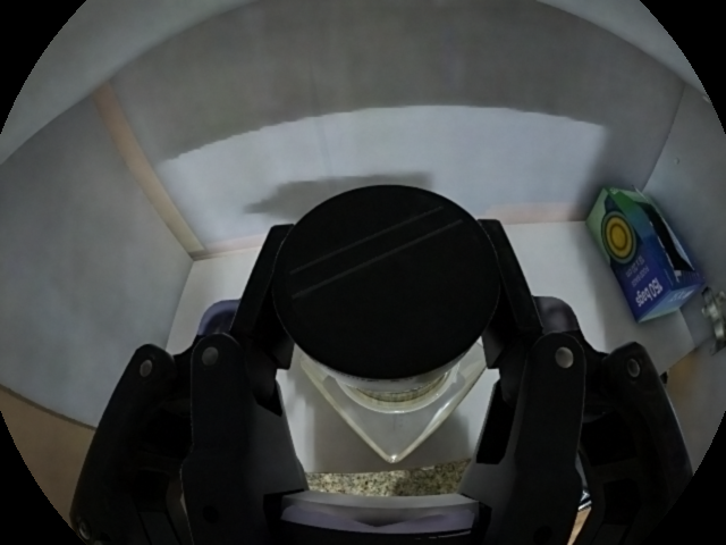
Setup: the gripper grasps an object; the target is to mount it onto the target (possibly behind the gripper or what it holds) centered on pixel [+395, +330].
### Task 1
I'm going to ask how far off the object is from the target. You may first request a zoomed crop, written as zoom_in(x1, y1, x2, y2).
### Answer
zoom_in(240, 200, 490, 450)
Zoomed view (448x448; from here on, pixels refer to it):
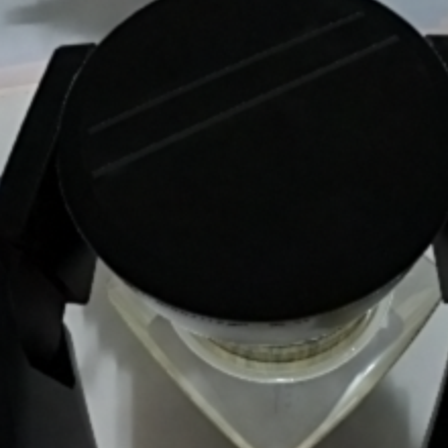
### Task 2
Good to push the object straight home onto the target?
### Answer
No. Tilt the object's top 3° away from the camera, pivoting on its leading end. Shift the object 2.3 mm right. Then push it straight on.
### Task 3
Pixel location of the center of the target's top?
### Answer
[277, 235]
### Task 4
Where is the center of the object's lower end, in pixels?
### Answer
[263, 174]
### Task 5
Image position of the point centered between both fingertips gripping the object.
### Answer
[261, 61]
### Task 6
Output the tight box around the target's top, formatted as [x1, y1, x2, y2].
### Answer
[159, 137, 396, 354]
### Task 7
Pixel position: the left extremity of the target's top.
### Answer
[158, 236]
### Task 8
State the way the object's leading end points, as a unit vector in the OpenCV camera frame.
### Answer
[0.10, 0.55, 0.83]
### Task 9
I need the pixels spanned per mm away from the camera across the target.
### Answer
4.5
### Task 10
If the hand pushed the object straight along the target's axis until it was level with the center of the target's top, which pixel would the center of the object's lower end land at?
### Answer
[266, 235]
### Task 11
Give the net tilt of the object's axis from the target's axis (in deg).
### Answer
3°
